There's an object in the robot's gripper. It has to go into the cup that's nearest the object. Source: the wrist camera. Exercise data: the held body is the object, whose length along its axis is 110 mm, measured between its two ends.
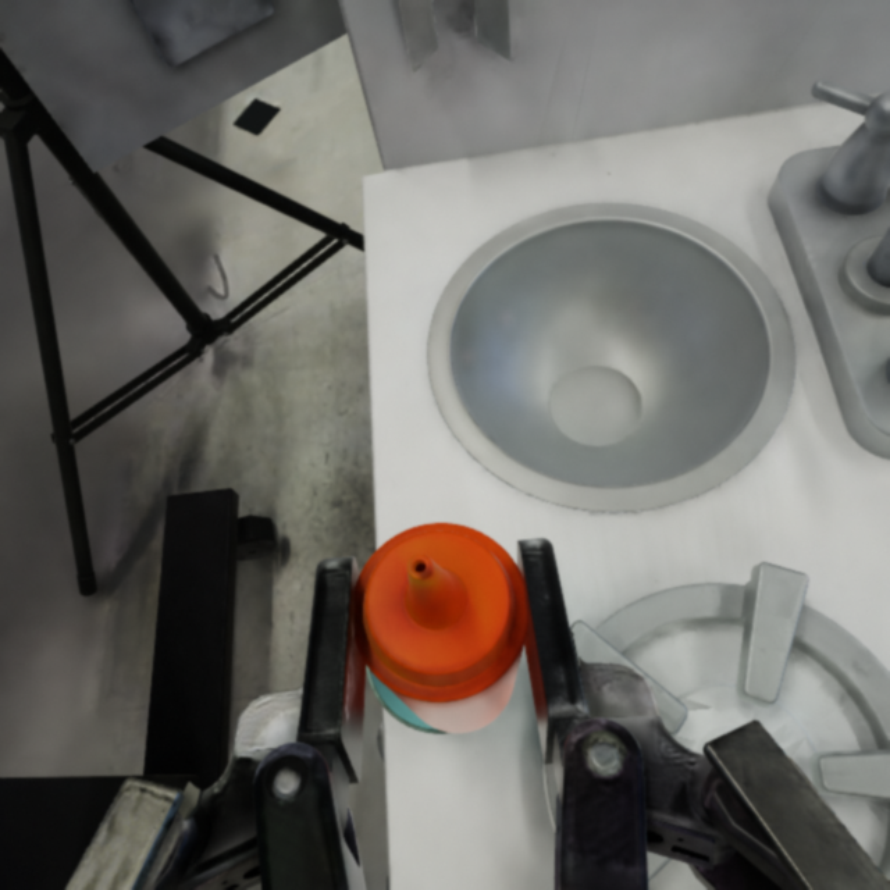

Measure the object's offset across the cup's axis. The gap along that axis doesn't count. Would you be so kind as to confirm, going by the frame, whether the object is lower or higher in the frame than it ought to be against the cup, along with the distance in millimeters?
Lower, 6.7 mm
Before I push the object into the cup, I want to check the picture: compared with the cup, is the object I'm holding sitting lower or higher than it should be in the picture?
lower
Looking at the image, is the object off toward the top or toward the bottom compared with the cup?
It's off toward the bottom of the image.
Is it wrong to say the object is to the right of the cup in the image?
No
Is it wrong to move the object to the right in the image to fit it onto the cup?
Yes
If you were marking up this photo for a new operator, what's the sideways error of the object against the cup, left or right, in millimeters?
Right, 5.5 mm
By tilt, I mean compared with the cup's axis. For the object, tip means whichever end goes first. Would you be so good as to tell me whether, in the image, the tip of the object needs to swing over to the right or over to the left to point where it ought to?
It needs to swing 4° over to the right.
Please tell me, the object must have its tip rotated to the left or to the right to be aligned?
To the right.
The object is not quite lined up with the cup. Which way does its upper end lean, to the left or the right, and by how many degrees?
To the right, 4°
